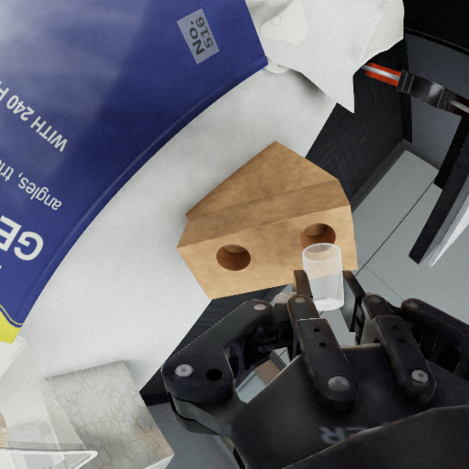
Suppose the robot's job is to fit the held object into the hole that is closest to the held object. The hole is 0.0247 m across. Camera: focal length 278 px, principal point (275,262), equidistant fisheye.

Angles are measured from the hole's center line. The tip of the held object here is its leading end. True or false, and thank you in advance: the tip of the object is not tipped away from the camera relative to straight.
True
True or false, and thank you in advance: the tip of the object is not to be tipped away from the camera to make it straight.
False
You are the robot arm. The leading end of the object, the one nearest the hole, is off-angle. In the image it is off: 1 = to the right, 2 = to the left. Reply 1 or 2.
1
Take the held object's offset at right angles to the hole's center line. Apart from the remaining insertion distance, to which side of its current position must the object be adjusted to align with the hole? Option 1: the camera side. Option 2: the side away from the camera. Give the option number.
2
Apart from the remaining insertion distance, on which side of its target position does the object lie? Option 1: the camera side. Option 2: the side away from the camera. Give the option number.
1
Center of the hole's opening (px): (317,238)
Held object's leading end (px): (321,252)
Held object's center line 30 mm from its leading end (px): (324,298)
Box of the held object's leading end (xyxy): [302, 242, 340, 261]
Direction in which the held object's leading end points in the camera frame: [0.01, -0.89, 0.45]
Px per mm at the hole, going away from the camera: 1.2
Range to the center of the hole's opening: 18.8 cm
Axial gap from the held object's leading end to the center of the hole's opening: 17.5 mm
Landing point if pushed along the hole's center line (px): (317,235)
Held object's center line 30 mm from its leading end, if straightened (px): (328,287)
